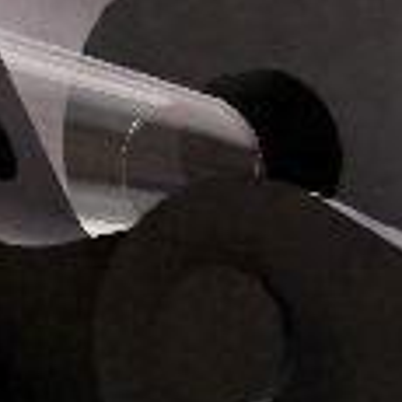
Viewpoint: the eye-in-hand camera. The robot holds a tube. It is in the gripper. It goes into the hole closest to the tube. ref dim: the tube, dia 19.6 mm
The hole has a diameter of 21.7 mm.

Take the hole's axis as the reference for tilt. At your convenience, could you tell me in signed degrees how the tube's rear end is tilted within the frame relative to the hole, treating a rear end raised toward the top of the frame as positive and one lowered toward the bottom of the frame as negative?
+7.8°

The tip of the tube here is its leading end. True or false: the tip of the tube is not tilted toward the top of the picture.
True

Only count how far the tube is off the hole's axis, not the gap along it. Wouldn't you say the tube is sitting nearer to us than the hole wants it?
No

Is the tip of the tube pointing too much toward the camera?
No

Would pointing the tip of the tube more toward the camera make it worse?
No

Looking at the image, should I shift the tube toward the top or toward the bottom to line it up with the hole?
Shift it toward the top of the image.

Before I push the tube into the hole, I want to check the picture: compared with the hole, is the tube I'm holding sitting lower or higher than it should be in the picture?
lower
